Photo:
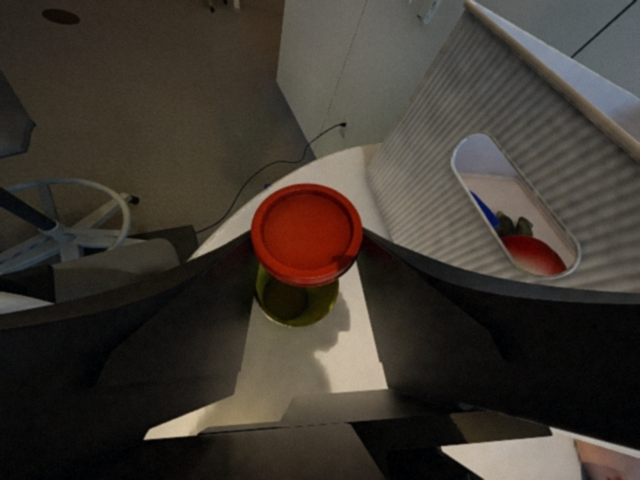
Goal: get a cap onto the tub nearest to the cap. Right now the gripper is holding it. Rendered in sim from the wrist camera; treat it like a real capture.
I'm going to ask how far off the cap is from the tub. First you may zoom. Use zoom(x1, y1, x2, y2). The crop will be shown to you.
zoom(190, 120, 410, 340)
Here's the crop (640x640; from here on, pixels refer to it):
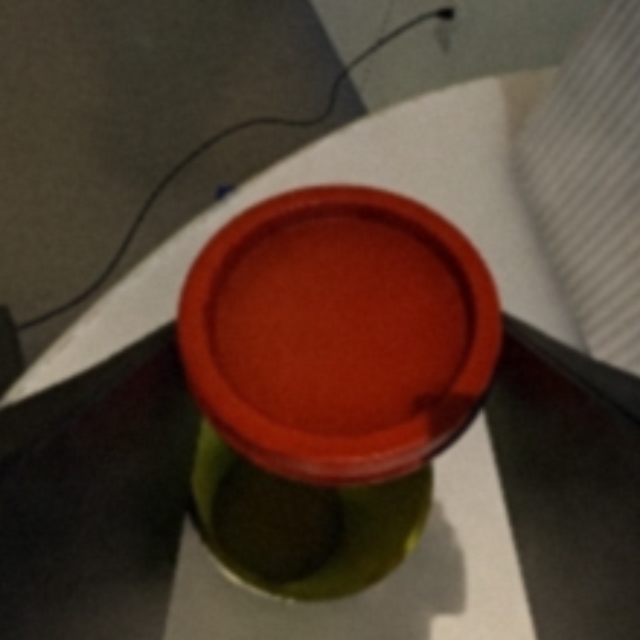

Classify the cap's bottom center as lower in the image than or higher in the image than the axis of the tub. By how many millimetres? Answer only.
Higher, 18 mm

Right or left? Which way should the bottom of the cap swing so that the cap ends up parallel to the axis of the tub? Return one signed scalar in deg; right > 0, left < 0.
-14.7

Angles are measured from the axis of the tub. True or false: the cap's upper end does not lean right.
true

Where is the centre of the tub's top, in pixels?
(315, 462)

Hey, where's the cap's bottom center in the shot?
(343, 331)

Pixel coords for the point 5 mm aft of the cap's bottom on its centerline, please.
(343, 317)

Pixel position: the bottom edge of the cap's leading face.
(338, 486)

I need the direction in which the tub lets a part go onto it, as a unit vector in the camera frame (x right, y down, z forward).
[-0.30, 0.45, 0.84]

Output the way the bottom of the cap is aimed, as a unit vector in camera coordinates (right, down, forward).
[-0.05, 0.47, 0.88]

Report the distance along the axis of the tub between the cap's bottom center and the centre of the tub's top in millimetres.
24 mm

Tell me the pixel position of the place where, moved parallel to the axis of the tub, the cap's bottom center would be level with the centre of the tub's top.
(315, 381)
